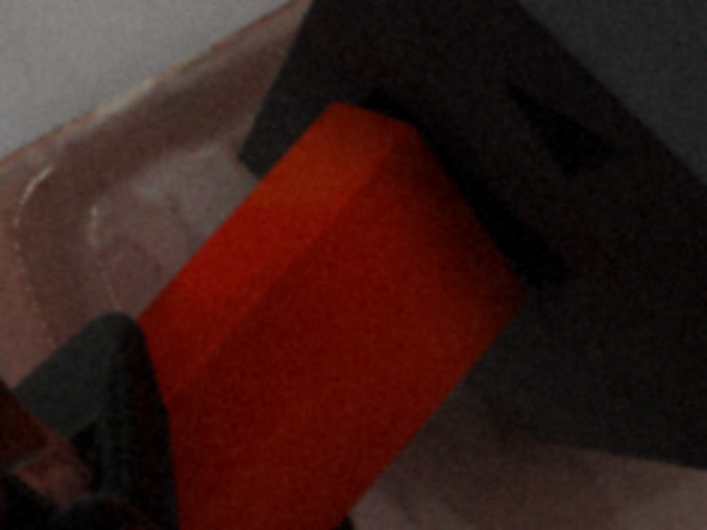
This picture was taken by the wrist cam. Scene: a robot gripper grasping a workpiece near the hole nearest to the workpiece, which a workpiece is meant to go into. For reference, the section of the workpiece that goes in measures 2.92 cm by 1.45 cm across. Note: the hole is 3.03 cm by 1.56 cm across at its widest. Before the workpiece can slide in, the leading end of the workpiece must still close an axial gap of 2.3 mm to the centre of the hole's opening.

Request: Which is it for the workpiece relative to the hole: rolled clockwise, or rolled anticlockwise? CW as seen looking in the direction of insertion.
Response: Clockwise
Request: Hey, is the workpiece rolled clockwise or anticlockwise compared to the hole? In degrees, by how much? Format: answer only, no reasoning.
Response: 33 degrees clockwise
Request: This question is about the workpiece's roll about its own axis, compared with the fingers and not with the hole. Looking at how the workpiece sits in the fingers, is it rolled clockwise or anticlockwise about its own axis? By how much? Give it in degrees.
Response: 11 degrees clockwise
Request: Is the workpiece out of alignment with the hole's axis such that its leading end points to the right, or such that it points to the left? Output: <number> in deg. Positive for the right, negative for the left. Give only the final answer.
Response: -1
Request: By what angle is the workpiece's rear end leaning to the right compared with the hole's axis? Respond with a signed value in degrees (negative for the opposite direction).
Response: 1
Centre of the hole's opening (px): [461, 192]
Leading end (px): [437, 198]
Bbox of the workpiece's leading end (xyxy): [333, 95, 536, 296]
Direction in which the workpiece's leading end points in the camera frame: [0.65, -0.74, 0.13]
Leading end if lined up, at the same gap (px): [448, 207]
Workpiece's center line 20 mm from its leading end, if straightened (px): [318, 330]
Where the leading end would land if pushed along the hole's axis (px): [451, 183]
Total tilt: 1 degree
